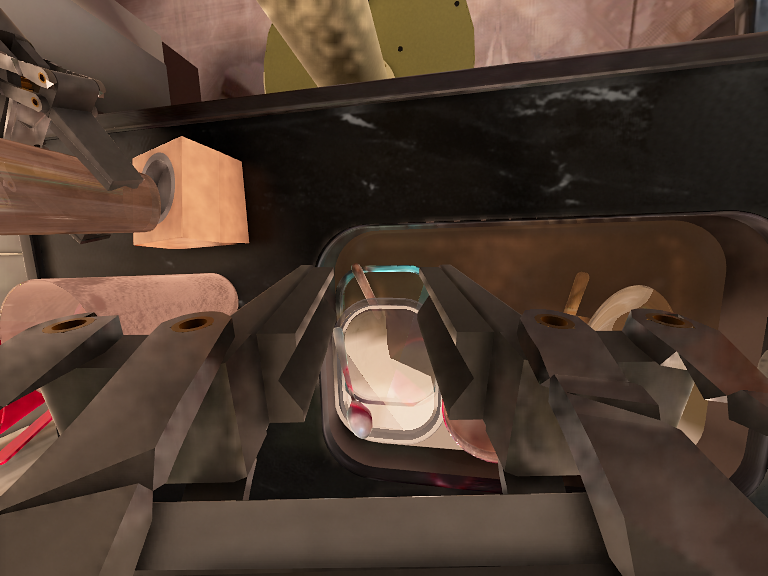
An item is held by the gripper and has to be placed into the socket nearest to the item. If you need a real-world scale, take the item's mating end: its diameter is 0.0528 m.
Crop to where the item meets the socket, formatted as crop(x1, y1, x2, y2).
crop(0, 90, 250, 340)
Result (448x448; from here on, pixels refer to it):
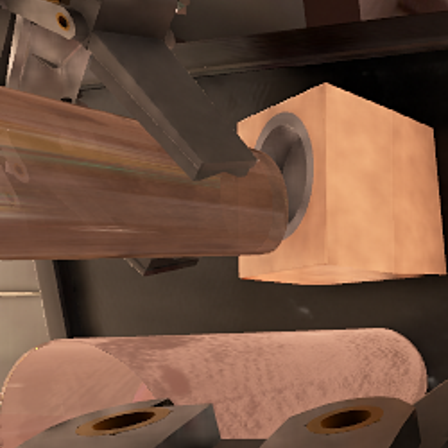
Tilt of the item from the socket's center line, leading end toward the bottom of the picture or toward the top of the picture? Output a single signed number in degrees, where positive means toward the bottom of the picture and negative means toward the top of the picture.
-6
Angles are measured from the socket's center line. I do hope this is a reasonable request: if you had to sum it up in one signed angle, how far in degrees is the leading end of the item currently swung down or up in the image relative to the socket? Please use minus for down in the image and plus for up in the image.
+6°
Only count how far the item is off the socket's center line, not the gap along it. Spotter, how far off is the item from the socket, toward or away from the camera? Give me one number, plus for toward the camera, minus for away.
+10 mm
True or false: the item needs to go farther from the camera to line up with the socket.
True
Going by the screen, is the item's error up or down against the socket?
The error is down on the screen.
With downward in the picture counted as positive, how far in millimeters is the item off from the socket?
+15 mm
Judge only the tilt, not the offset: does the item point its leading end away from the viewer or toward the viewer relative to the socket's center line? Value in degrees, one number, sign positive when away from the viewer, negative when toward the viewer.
4
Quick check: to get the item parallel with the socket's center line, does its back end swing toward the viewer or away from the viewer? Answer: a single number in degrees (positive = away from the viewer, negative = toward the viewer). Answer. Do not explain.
4
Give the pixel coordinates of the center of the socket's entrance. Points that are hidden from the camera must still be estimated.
[279, 177]
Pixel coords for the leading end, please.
[261, 203]
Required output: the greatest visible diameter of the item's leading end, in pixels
104
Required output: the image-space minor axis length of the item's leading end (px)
55
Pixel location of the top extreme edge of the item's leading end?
[261, 151]
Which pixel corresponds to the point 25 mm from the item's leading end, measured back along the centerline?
[199, 196]
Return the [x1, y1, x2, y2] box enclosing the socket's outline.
[254, 124, 306, 229]
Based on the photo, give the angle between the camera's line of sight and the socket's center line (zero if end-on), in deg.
67
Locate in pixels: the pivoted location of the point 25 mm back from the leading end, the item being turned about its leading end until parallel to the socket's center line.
[197, 190]
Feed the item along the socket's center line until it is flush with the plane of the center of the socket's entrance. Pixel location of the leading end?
[285, 208]
